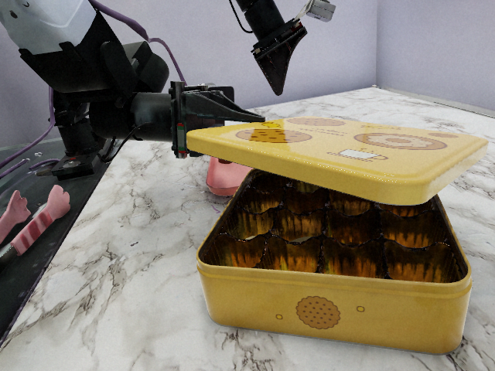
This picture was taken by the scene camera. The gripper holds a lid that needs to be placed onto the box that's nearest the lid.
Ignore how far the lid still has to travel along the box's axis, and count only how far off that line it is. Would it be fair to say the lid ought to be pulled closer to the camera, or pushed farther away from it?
pulled

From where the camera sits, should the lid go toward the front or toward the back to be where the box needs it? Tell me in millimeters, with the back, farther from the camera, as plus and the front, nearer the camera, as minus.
-11.0 mm

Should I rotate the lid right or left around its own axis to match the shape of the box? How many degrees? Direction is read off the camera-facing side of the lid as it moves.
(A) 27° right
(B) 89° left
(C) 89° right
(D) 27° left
A

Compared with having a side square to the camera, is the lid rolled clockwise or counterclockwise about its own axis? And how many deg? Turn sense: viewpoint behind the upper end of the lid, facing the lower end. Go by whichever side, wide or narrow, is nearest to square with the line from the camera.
clockwise, 28°

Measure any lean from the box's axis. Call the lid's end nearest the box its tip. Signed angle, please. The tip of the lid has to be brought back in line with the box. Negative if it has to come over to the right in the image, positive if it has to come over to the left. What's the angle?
-8°

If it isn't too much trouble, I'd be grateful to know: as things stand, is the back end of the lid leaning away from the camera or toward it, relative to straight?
Away

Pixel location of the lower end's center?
(335, 149)

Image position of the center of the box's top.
(325, 204)

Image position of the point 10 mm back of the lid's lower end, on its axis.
(336, 137)

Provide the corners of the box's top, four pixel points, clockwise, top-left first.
(252, 165), (423, 161), (482, 289), (186, 264)

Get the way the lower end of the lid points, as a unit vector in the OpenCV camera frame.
[-0.02, 0.95, 0.32]

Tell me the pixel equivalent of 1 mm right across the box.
1.2

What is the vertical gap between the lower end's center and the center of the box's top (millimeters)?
45.8 mm

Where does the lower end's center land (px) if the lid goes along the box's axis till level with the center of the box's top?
(336, 198)

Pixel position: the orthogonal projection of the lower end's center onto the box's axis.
(323, 155)
